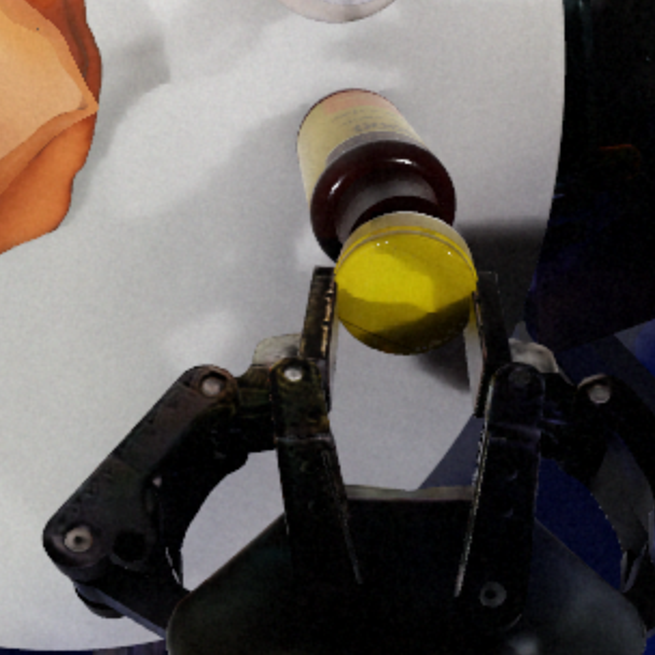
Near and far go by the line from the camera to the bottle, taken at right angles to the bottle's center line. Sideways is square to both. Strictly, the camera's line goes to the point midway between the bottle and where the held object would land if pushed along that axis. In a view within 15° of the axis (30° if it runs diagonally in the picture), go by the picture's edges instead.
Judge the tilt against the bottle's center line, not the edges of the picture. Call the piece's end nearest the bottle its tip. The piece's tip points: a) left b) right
b
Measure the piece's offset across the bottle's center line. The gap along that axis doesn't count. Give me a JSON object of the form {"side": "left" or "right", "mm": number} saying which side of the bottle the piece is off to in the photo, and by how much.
{"side": "left", "mm": 2.2}
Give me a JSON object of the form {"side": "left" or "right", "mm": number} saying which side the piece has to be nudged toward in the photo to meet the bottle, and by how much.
{"side": "right", "mm": 2.2}
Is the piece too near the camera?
No
